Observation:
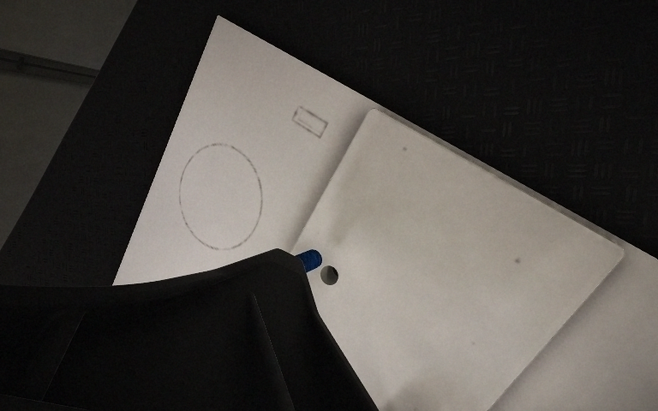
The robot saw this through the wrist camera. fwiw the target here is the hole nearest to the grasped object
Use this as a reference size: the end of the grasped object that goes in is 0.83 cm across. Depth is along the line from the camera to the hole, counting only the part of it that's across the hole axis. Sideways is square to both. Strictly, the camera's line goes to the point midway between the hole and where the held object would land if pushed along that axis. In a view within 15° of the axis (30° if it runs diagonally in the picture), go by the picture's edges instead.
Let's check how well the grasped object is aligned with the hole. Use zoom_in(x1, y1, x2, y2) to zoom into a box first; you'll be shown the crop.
zoom_in(270, 200, 370, 300)
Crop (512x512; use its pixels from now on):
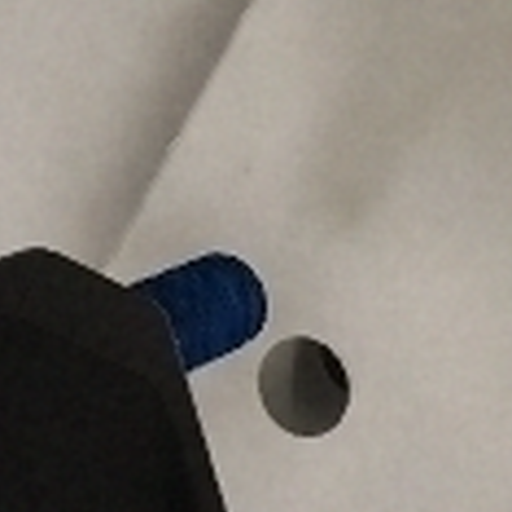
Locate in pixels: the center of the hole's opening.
[302, 386]
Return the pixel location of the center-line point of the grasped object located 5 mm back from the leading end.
[194, 313]
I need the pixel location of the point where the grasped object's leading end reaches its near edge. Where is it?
[261, 280]
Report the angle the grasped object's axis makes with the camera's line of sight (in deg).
34 degrees
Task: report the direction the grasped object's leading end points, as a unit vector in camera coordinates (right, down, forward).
[0.48, -0.10, 0.87]
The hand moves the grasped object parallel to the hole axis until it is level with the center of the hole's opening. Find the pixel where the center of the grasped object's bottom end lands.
[287, 272]
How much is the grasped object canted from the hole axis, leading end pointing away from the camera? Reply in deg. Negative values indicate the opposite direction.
-4
